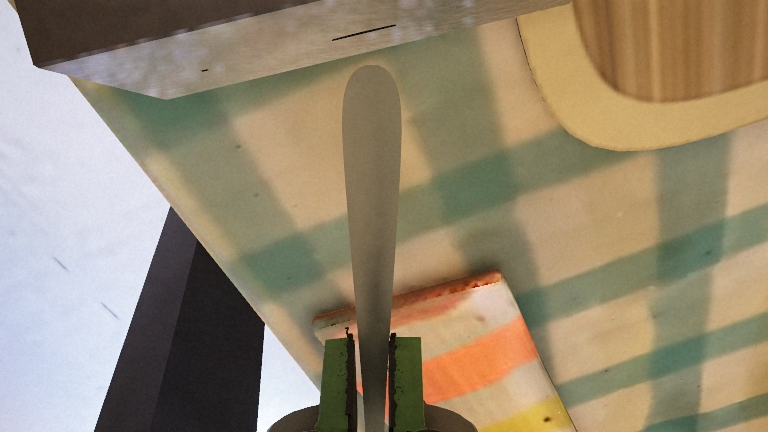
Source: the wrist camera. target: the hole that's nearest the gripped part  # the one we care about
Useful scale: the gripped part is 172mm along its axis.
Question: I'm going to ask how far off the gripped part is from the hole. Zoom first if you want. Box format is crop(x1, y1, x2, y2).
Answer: crop(190, 0, 520, 330)
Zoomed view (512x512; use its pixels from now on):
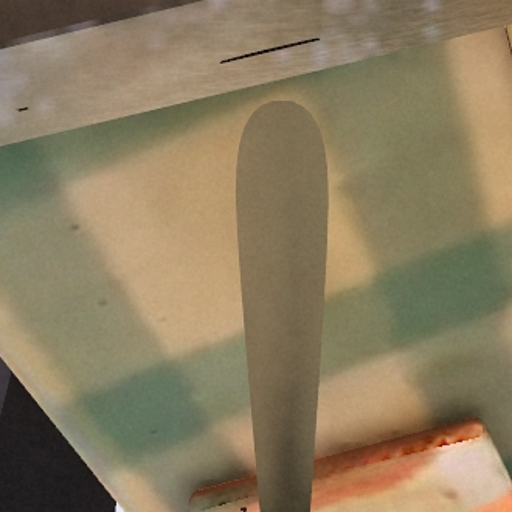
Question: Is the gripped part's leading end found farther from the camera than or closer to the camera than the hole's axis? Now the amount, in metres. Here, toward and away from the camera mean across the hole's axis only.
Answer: Farther, 0.0026 m
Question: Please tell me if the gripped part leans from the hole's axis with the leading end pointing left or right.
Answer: Right
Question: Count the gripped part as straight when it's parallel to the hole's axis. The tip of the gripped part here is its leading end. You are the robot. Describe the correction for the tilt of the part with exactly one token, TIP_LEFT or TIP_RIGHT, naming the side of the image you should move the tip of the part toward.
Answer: TIP_LEFT
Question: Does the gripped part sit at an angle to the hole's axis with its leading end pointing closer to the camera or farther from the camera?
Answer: Closer
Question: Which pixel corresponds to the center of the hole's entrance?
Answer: [269, 50]
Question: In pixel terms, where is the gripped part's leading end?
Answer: [281, 100]
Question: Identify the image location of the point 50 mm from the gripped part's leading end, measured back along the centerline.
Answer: [284, 395]
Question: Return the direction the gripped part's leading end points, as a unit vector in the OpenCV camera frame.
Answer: [-0.01, -0.98, -0.21]
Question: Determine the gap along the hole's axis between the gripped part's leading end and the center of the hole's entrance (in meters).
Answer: 0.0077 m
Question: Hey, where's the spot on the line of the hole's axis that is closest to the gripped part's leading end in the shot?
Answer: [280, 98]
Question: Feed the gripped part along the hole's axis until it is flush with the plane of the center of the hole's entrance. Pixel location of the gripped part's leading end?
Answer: [270, 53]
